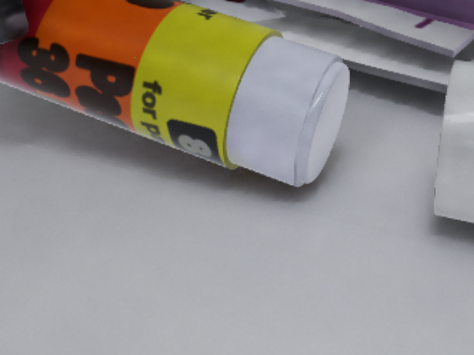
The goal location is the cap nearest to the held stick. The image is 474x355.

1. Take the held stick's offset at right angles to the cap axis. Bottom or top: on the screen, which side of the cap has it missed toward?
bottom
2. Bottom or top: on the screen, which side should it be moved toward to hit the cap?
top
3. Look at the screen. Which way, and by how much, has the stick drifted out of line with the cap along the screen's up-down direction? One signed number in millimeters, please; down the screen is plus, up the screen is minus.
+1.7 mm
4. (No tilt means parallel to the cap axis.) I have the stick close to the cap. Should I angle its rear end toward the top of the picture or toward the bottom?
Bottom
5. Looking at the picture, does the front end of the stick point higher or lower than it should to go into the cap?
lower
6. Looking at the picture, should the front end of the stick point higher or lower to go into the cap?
higher
